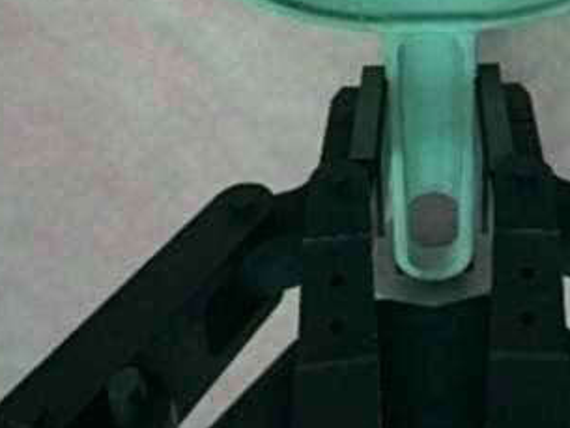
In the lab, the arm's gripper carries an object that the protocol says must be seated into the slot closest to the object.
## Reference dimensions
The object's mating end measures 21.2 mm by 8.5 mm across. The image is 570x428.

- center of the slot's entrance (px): (434, 258)
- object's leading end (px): (434, 268)
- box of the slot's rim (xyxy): [393, 243, 474, 274]
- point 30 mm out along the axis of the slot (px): (430, 179)
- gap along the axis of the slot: 1.8 mm
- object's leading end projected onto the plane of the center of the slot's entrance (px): (434, 273)
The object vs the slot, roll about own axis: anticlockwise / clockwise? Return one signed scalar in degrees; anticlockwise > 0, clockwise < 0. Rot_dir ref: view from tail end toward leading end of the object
+1.6
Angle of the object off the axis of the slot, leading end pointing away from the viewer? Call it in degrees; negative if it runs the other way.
-0.8
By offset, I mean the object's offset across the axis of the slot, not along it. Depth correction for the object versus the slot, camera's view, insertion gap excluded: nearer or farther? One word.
farther
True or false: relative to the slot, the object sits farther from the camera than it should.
False
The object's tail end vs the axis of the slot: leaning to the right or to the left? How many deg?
1.4° right
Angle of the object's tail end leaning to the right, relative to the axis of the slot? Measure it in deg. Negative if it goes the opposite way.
+1.4
